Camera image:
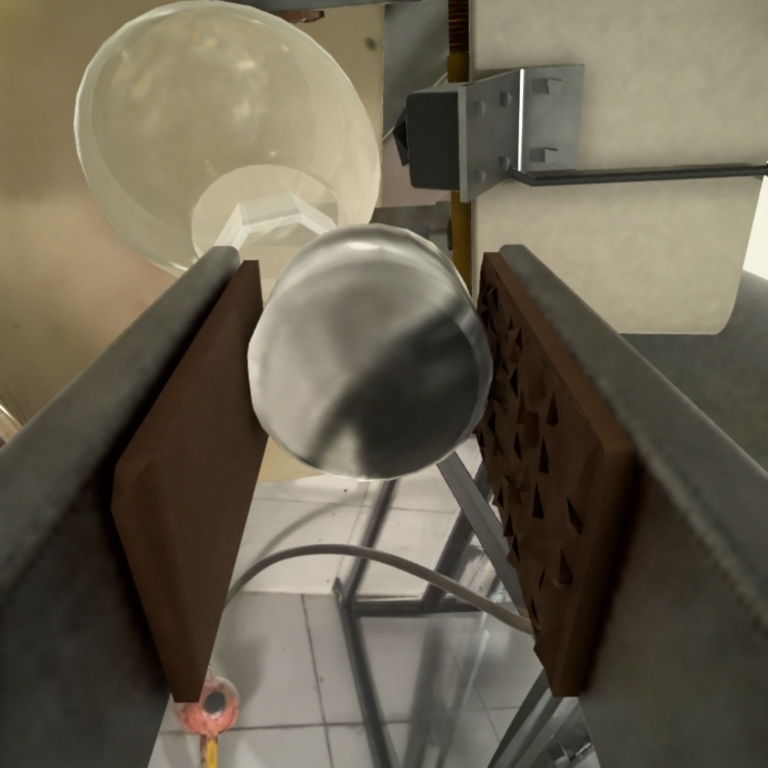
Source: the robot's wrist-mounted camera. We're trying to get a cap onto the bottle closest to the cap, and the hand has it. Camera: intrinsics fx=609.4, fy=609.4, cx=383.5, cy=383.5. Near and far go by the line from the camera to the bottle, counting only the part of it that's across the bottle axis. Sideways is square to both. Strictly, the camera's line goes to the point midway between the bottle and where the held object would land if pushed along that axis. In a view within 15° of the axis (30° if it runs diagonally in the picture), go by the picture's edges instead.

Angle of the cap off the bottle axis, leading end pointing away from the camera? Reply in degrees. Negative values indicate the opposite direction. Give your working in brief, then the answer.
Leading end at (370, 325)
20 mm back along its center line: (369, 389)
If it were straight, that would be at (409, 390)
The difference has a component of 15.3 px towards the camera
At about 7.01 px/mm, that's 15.3 / 7.01 = 2.2 mm
Its tail end leans asin(2.2 / 20) = 6° that way, so its leading end points away from the camera
So: +6

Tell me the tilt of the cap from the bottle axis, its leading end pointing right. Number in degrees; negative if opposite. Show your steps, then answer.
Leading end at (370, 325)
20 mm back along its center line: (369, 389)
If it were straight, that would be at (409, 390)
The difference has a component of 35.4 px left
At about 8.39 px/mm, that's 35.4 / 8.39 = 4.2 mm
Its tail end leans asin(4.2 / 20) = 12° that way, so its leading end points right
So: +12
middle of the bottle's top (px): (289, 285)
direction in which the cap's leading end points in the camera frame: [-0.02, -0.47, 0.88]

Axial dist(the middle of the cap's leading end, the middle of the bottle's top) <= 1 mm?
no
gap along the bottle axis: 20.0 mm
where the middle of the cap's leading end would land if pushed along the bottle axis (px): (343, 280)
